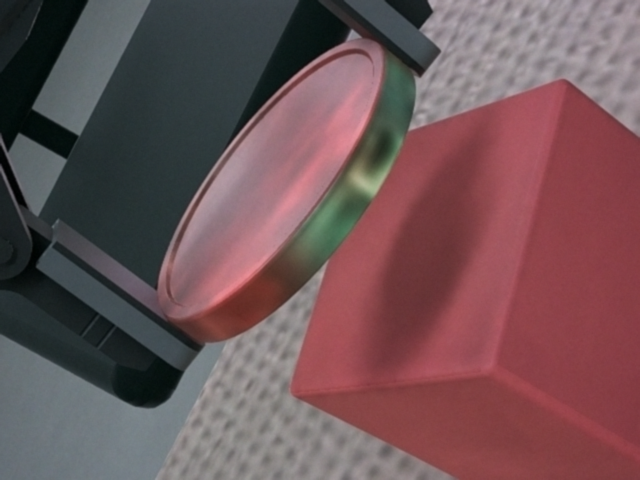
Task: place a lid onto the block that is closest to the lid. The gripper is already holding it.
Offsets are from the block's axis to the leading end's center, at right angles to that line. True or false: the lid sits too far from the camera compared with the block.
False

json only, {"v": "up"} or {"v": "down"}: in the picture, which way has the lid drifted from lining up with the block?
{"v": "down"}

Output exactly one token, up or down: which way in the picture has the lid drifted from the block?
down

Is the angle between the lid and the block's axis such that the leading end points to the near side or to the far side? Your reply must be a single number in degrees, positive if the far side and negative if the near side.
-7

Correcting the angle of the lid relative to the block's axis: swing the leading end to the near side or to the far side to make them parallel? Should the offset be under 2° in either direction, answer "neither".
far side

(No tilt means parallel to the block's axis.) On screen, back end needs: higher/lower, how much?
Lower, 6°

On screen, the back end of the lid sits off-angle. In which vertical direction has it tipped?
Up
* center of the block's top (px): (416, 242)
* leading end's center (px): (296, 198)
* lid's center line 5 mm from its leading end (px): (278, 184)
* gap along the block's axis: 39.1 mm
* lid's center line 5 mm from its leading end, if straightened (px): (277, 187)
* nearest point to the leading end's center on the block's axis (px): (284, 161)
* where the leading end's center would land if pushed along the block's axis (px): (433, 280)
